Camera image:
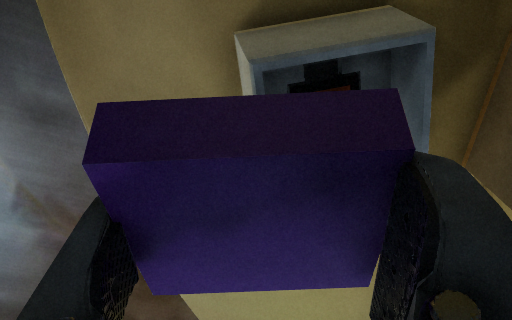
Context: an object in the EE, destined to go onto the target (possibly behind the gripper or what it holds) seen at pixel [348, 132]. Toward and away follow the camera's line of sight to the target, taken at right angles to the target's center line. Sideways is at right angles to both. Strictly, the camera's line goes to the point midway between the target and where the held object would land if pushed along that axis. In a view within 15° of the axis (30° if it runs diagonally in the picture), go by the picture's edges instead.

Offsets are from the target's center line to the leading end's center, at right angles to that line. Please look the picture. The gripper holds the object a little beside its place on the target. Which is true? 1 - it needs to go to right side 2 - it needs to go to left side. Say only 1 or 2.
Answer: 1

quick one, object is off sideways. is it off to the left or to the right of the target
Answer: to the left

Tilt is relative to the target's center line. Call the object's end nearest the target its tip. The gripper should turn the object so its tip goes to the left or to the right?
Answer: So the tip goes to the left.

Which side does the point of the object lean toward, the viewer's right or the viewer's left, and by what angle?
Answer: The viewer's right, 17°

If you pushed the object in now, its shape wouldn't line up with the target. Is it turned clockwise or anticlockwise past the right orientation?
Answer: It's turned clockwise past it.

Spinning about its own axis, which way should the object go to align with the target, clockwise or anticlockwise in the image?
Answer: It should go anticlockwise.

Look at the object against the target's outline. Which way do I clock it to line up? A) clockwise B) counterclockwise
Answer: B

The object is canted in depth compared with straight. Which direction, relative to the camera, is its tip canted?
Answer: Toward the camera

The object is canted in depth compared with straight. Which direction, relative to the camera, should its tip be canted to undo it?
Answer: Away from the camera

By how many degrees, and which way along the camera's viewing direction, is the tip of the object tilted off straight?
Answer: 17° toward the camera
